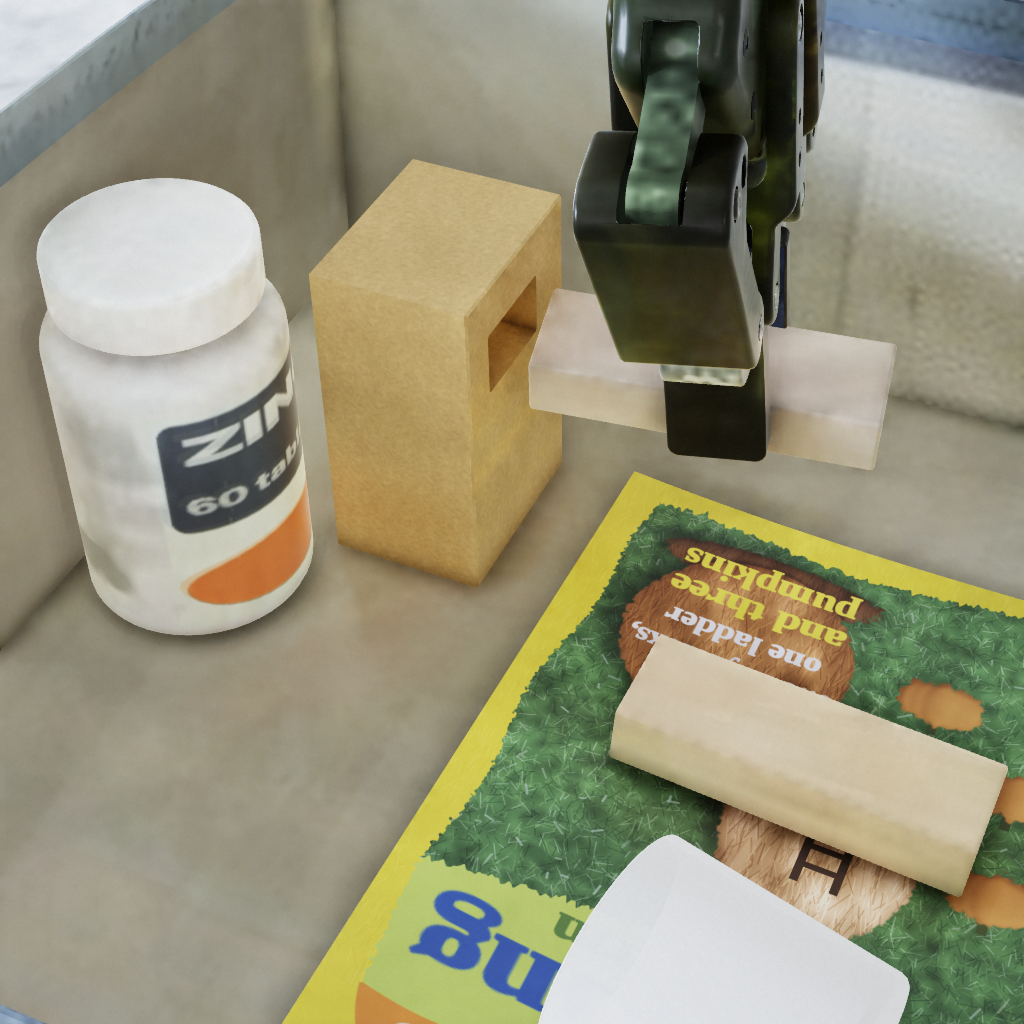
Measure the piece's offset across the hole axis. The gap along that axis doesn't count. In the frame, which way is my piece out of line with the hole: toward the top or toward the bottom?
bottom

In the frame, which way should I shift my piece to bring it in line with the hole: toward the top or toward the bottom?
top

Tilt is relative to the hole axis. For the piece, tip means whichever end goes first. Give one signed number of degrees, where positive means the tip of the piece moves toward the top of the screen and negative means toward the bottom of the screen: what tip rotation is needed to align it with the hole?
5

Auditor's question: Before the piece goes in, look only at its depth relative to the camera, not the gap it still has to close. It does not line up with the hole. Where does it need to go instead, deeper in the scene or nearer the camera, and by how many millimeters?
Nearer the camera, 1 mm

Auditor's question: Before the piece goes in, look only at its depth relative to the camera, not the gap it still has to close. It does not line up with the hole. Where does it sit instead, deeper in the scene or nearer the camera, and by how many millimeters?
Deeper in the scene, 1 mm

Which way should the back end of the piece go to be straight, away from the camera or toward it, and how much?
Toward the camera, 10 degrees.
